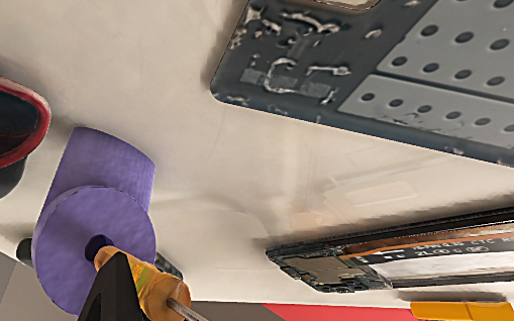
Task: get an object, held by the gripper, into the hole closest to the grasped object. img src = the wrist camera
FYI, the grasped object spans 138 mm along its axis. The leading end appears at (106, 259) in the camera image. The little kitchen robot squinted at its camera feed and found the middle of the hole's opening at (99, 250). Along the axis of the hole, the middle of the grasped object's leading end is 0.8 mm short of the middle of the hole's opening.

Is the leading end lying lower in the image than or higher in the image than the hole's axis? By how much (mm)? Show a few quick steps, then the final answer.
Leading end at (106, 259), hole at (99, 250)
Gap along the axis ≈ 0.8 mm
Pushed straight in, it lands at (105, 259)
Its miss has a component of 9.0 px down in the image
Scale that way ≈ 2.4 px/mm
Offset = 9.0 / 2.4 = 3.8 mm
Answer: 3.8 mm lower

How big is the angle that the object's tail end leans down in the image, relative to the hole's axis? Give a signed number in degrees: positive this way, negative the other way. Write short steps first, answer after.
Leading end at (106, 259)
50 mm back along its center line: (163, 298)
If it were straight, that would be at (163, 300)
The difference has a component of 2.3 px up in the image
At about 3.6 px/mm, that's 2.3 / 3.6 = 0.6 mm
Its tail end leans asin(0.6 / 50) = 1° that way, so its leading end points down in the image
Answer: -1

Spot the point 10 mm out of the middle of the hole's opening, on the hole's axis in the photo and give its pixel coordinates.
(107, 256)

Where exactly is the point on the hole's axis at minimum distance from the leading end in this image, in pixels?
(100, 251)
